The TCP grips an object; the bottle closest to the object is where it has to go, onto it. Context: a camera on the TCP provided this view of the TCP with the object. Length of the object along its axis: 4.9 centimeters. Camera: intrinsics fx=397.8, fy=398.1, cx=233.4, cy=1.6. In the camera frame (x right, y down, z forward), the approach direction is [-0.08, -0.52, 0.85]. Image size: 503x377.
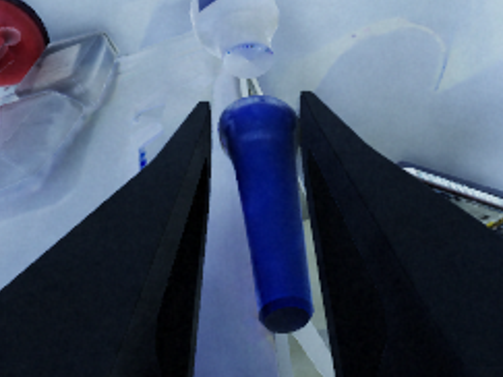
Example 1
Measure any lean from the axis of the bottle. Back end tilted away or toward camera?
toward
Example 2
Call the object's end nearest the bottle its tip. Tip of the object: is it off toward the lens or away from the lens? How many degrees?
Away from the lens, 7°
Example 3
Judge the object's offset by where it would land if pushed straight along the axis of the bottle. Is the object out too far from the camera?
No
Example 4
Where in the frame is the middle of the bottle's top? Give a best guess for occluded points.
[248, 60]
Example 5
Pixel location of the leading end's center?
[257, 124]
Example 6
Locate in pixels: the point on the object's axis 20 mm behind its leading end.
[267, 183]
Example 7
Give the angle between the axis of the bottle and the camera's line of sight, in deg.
40
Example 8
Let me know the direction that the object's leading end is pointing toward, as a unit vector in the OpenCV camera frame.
[-0.05, -0.42, 0.91]
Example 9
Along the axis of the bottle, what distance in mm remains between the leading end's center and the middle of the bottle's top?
30 mm
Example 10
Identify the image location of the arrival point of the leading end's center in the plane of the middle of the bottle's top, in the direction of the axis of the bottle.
[246, 56]
